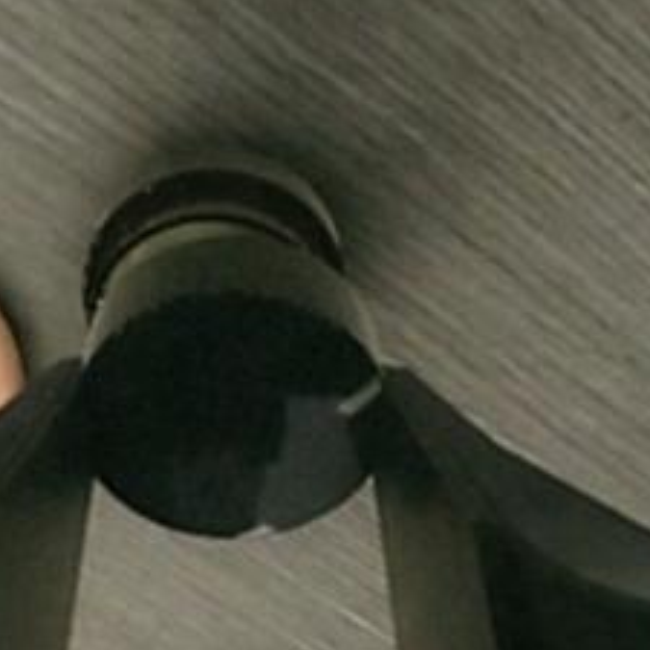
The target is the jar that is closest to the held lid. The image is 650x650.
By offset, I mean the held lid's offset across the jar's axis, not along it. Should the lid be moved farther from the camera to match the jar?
No
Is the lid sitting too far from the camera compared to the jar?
Yes
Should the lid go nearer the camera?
Yes
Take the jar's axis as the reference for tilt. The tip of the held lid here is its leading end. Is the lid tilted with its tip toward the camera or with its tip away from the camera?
It's tilted 7° with its tip toward the camera.
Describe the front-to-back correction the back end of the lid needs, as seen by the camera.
Leaning toward the camera
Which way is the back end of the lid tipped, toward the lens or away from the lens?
Away from the lens
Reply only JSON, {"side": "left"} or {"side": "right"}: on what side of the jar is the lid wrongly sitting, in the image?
{"side": "right"}
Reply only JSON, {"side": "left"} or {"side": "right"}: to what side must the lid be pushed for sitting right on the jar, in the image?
{"side": "left"}
